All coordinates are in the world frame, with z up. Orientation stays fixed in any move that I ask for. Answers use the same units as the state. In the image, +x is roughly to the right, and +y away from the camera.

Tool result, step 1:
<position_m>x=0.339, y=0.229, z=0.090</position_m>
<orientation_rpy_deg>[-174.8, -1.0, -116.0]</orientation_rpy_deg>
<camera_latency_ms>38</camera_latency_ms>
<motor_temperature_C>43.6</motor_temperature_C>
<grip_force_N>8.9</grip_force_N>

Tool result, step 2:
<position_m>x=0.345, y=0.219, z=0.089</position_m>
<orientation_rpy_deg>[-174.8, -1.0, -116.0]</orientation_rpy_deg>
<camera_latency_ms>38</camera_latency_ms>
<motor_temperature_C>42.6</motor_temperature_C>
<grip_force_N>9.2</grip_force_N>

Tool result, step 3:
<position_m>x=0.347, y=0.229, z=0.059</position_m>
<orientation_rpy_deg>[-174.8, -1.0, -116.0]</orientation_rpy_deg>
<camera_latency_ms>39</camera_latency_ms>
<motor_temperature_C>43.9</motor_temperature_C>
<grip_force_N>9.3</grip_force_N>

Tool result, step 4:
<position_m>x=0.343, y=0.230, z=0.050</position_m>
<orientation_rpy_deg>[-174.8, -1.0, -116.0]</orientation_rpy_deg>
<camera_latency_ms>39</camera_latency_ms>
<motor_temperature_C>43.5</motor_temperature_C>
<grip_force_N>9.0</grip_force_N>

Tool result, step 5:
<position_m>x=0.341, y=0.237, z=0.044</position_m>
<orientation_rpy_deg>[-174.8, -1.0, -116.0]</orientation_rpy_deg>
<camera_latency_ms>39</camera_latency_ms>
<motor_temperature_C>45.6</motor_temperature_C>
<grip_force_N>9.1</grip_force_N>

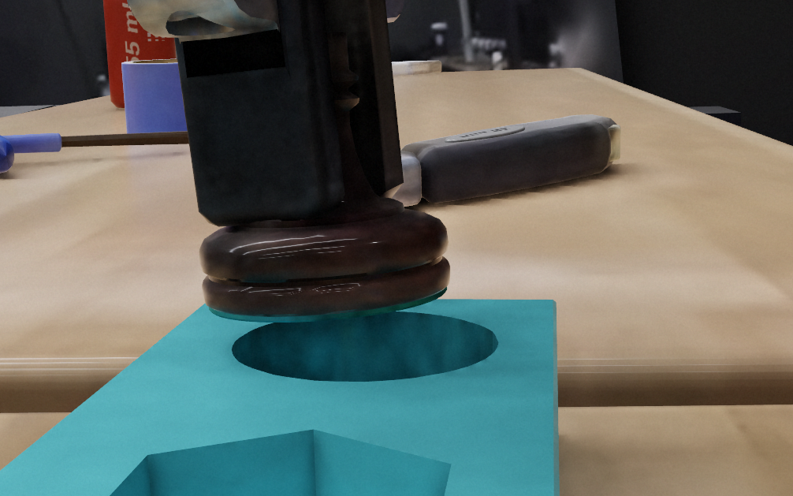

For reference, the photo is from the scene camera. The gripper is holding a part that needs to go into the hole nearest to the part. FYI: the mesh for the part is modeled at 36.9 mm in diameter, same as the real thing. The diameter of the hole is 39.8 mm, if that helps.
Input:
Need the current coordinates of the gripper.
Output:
x=0.341, y=0.237, z=0.044

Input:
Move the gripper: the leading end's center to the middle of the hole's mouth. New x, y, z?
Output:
x=0.346, y=0.237, z=0.037

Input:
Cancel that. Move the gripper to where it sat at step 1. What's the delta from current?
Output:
x=-0.002, y=-0.008, z=0.046

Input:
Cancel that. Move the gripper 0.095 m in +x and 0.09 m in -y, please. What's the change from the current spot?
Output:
x=0.095, y=-0.090, z=0.000
